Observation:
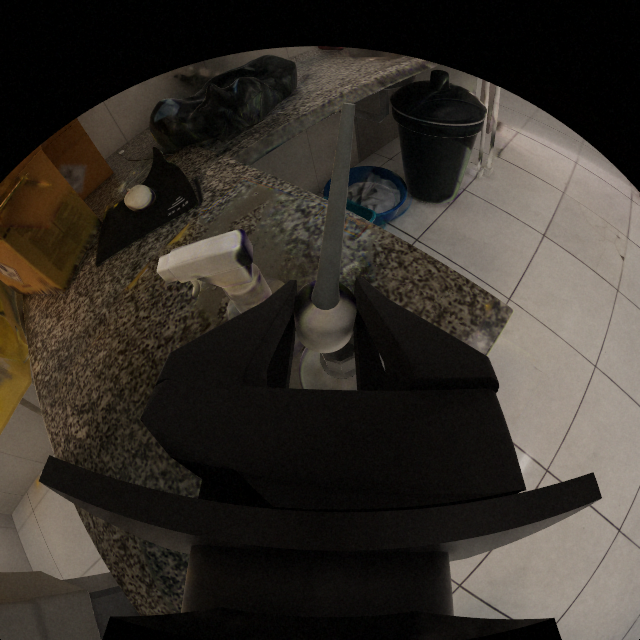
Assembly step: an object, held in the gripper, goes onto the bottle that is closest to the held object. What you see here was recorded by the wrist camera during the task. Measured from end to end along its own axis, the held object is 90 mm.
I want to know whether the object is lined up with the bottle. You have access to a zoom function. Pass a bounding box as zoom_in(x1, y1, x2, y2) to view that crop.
zoom_in(210, 200, 410, 400)
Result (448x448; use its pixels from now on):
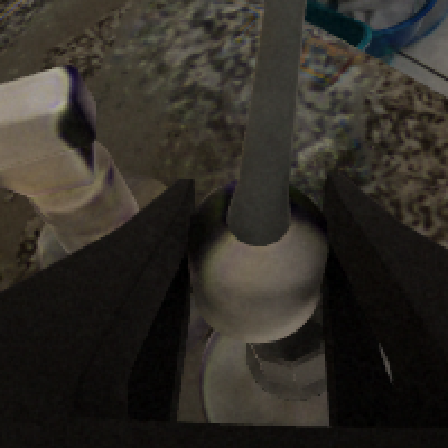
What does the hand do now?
Swing the object's back end 10 degrees to the left, pivoting on its bottom. Move the object 4 mm to the right and 3 mm toward the viewer. Then guide it straight on.
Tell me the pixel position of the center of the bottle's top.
x=289, y=324
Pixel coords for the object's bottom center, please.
x=255, y=284
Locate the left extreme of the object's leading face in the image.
x=193, y=298
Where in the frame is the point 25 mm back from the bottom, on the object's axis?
x=259, y=213
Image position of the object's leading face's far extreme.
x=240, y=231
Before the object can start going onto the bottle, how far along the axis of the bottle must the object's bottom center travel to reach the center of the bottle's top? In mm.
17 mm
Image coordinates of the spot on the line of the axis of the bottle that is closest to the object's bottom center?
x=280, y=290
